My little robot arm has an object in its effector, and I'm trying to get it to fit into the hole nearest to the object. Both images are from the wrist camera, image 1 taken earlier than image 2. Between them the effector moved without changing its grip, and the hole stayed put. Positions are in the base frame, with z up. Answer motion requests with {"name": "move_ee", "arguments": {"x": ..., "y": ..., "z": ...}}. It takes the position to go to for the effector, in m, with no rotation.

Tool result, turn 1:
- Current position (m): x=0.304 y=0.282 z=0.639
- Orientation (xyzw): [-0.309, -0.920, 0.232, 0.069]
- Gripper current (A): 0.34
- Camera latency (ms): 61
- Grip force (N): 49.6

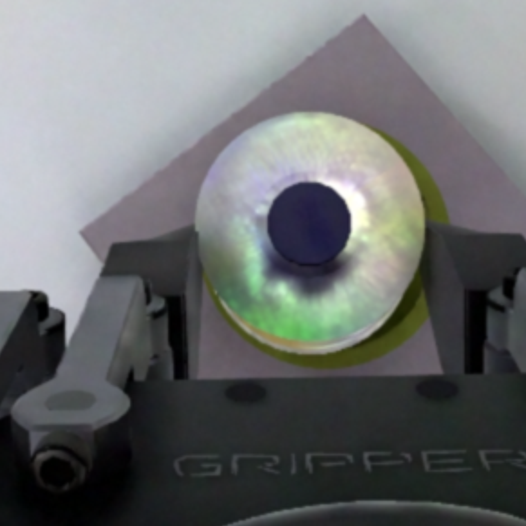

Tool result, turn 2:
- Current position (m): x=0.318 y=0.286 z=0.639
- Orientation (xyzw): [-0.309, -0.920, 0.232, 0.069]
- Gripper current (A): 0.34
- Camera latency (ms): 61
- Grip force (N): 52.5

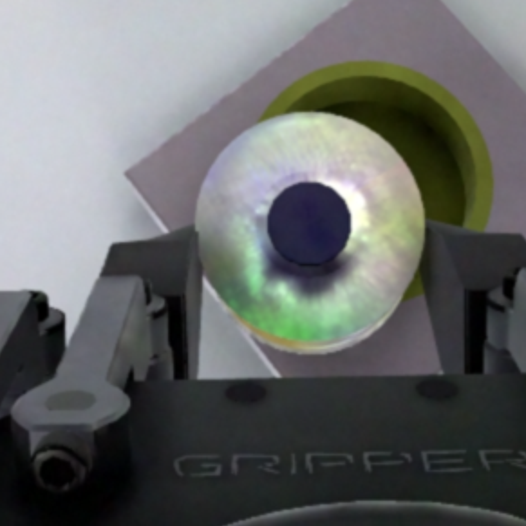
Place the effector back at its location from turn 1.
{"name": "move_ee", "arguments": {"x": 0.304, "y": 0.282, "z": 0.639}}
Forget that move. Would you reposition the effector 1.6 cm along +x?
{"name": "move_ee", "arguments": {"x": 0.334, "y": 0.286, "z": 0.639}}
